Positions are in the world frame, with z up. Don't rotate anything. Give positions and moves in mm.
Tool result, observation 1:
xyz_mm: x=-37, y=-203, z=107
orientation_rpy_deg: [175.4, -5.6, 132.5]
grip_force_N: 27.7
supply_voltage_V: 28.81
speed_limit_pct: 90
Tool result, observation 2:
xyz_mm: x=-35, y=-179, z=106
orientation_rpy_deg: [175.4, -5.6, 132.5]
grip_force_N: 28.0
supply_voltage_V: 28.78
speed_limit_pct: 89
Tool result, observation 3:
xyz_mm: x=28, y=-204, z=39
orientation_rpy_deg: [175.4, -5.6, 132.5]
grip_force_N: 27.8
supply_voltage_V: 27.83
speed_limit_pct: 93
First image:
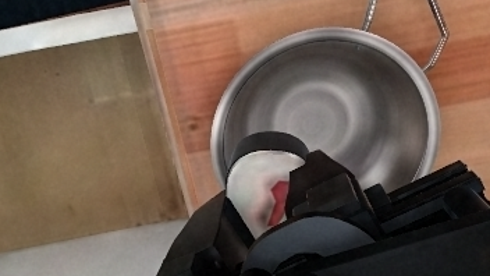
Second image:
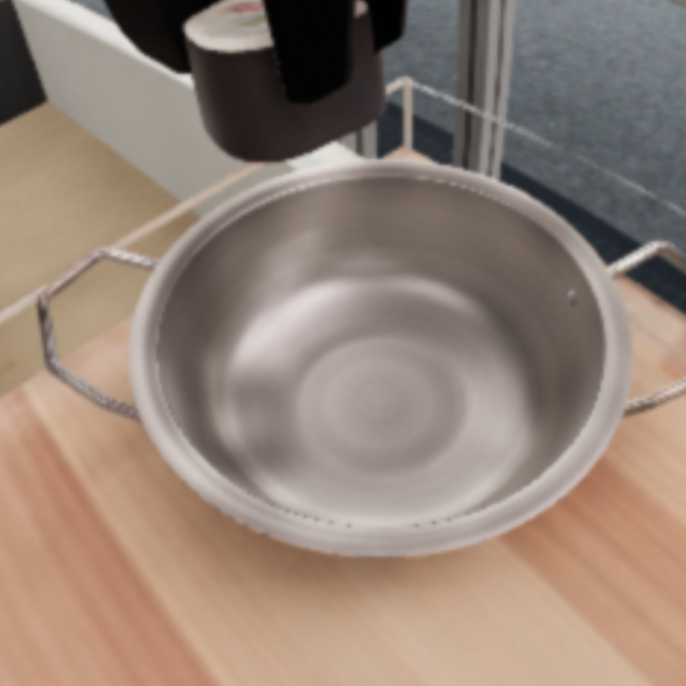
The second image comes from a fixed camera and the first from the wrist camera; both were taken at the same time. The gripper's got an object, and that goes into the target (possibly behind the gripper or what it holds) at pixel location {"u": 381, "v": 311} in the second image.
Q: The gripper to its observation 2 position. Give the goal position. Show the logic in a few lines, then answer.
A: Now at x=28, y=-204, z=39
Move by x=-63, y=25, z=67
x: 28 - 63 = -35
y: -204 + 25 = -179
z: 39 + 67 = 106
Answer: x=-35, y=-179, z=106
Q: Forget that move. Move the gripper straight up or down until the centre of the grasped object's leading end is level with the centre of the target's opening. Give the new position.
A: x=28, y=-204, z=10
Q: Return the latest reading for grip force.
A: 27.8 N
